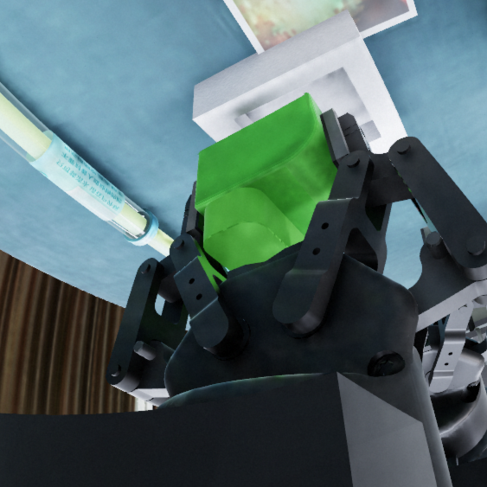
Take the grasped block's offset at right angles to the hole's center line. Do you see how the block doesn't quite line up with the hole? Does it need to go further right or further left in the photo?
It needs to go further right.
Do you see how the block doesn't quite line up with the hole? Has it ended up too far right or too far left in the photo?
It's ended up too far left.
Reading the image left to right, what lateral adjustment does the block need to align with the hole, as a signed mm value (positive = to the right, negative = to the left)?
+19.1 mm
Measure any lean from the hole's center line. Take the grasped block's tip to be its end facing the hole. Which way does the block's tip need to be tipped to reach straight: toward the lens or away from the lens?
Toward the lens, by 11°.
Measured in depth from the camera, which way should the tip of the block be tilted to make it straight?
Toward the camera
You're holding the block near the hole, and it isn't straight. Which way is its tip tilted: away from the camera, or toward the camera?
away
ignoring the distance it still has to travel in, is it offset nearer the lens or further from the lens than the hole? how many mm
nearer the lens, 9.0 mm
